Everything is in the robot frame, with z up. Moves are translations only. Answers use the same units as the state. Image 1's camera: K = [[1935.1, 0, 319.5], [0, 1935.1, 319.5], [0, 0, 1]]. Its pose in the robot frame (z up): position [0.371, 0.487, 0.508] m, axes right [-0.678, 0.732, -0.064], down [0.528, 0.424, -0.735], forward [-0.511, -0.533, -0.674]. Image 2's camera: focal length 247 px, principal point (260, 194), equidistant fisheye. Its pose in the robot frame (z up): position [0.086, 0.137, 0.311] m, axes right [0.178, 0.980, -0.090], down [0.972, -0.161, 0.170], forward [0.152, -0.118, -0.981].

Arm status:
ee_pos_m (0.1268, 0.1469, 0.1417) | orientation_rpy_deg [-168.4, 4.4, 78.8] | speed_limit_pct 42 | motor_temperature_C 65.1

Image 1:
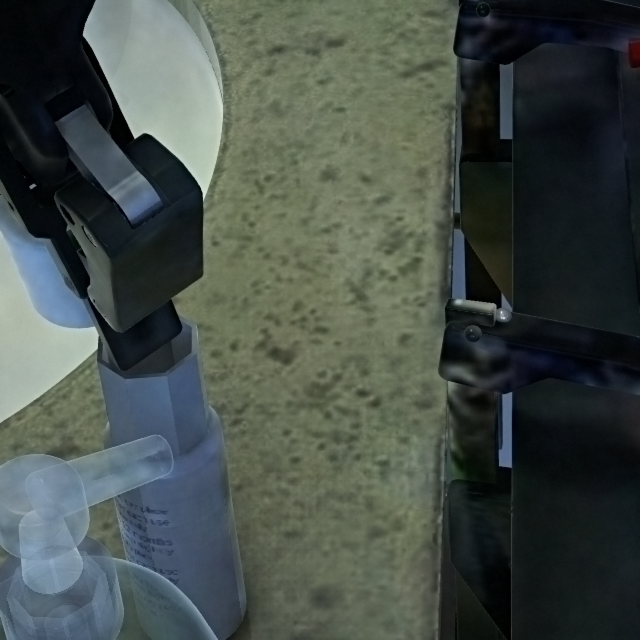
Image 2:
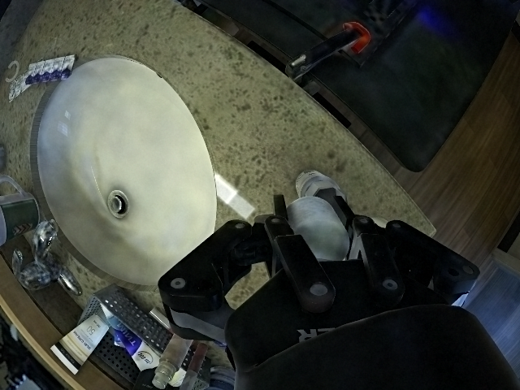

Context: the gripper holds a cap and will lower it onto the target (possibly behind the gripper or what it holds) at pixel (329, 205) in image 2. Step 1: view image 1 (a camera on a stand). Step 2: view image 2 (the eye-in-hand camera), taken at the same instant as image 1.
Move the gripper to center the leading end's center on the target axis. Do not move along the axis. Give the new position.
(0.1233, 0.1640, 0.1417)
